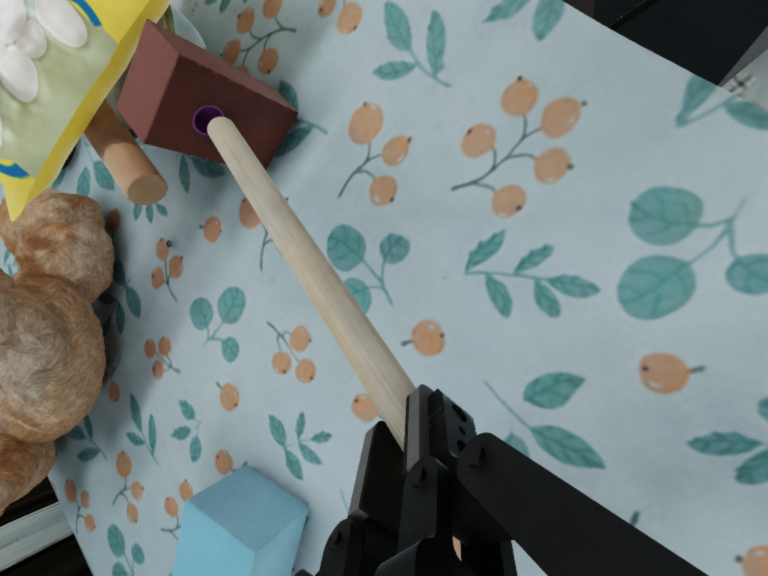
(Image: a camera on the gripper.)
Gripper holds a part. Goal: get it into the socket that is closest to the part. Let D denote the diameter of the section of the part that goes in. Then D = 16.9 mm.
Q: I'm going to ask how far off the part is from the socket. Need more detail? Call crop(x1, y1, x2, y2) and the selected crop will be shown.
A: crop(140, 30, 290, 180)
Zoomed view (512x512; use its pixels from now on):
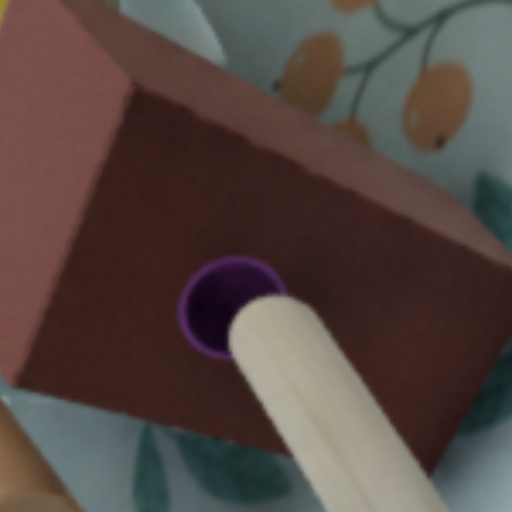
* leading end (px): [276, 338]
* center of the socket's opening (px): [235, 309]
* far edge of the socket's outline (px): [263, 342]
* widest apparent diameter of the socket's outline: 98 px
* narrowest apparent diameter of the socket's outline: 89 px
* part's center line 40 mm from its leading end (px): [356, 461]
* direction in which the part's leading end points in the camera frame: [-0.54, -0.72, 0.44]
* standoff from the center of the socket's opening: 19.1 mm
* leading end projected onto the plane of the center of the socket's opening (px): [225, 278]
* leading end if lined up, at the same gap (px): [285, 368]

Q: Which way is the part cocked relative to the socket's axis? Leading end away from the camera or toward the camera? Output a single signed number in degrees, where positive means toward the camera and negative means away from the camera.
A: -9

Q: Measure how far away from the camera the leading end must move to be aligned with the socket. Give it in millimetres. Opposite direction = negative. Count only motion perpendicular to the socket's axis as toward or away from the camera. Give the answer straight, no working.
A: 6.2
